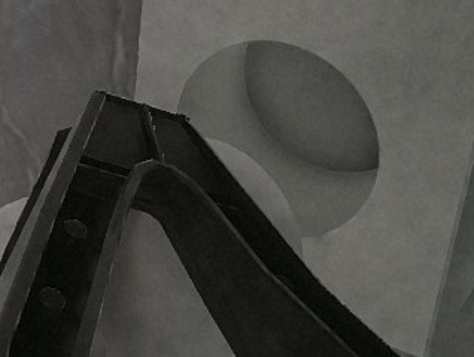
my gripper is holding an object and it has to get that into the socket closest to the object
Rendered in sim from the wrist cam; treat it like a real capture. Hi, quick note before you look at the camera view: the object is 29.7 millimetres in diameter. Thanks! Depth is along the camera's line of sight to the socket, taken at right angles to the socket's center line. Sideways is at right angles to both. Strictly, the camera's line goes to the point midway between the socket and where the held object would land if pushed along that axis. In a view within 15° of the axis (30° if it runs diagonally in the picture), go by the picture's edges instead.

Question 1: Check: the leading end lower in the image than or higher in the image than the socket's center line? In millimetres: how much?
lower, 4 mm
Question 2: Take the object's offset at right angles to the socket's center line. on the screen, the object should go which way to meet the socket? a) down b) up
b
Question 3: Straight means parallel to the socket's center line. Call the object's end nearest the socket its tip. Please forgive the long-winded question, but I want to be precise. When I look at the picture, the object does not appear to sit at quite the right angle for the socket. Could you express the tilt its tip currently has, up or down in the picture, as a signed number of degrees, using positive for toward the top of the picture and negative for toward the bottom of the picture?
-12°
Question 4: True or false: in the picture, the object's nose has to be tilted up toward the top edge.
True
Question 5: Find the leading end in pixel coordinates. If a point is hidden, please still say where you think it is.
[215, 238]
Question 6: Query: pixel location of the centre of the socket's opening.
[273, 142]
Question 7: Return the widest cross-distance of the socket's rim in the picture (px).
216 px
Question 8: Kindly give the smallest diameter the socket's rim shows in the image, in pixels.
183 px
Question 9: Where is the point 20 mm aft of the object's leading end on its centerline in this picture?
[123, 284]
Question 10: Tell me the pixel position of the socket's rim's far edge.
[211, 204]
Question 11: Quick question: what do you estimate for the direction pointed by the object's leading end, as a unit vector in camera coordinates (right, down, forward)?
[0.73, -0.29, 0.62]
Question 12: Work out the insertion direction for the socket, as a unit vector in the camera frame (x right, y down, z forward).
[0.58, -0.44, 0.68]
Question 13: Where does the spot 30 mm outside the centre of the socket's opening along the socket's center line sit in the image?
[182, 229]
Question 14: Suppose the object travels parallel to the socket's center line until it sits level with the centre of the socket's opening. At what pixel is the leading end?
[291, 162]
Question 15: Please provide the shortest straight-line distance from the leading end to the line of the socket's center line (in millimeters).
4 mm
